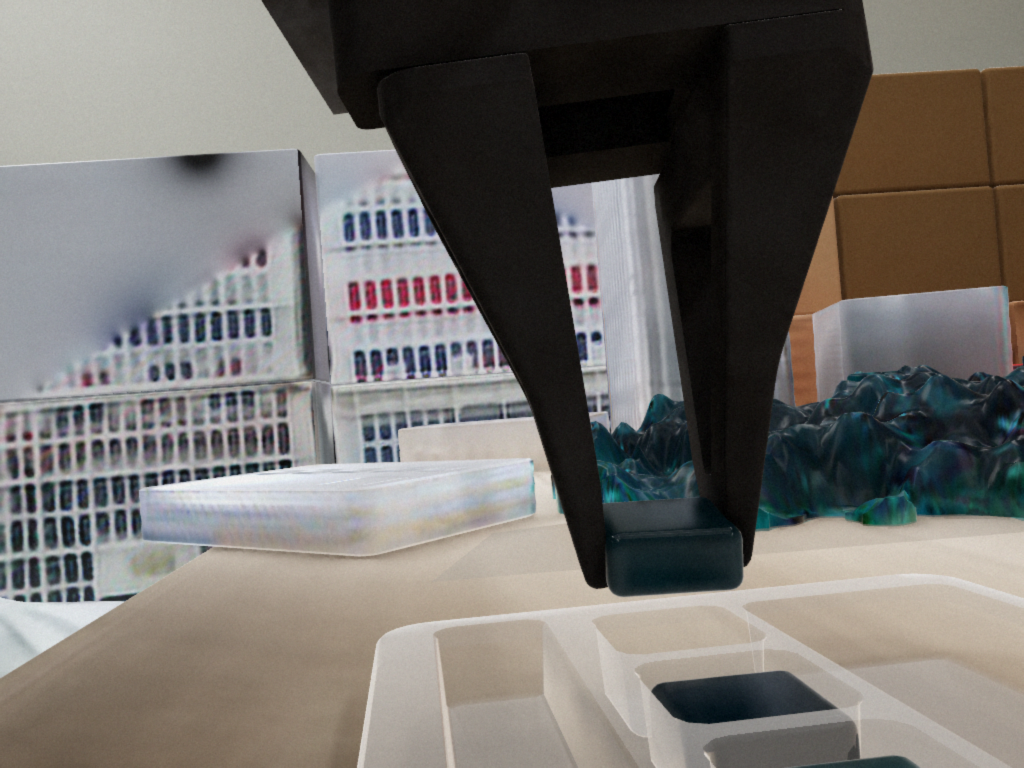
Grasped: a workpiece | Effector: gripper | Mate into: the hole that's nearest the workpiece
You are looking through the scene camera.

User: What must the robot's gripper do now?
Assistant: Tilt the workpiece's rear end 2° to the left and 8° further from the camera, pivoting on its lower end. Roll it 6° anticlockwise, as seen from its rear end. Move the workpiece 1 mm to the right and 2 mm nearer to the camera. Then push it straight in.

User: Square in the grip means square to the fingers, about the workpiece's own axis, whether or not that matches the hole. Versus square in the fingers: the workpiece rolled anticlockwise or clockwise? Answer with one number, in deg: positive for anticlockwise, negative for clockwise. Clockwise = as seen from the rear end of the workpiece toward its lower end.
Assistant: 2

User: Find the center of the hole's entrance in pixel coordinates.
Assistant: (674, 627)

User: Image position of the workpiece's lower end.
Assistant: (665, 574)

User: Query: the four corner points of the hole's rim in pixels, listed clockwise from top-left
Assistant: (589, 617), (716, 604), (772, 639), (623, 656)

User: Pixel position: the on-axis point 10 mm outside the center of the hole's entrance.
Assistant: (669, 563)

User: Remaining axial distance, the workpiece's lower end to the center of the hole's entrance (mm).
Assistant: 8 mm

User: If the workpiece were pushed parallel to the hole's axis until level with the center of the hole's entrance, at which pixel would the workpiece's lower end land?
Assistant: (668, 624)

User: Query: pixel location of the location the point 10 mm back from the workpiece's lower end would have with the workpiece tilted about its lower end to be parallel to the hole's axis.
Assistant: (660, 511)
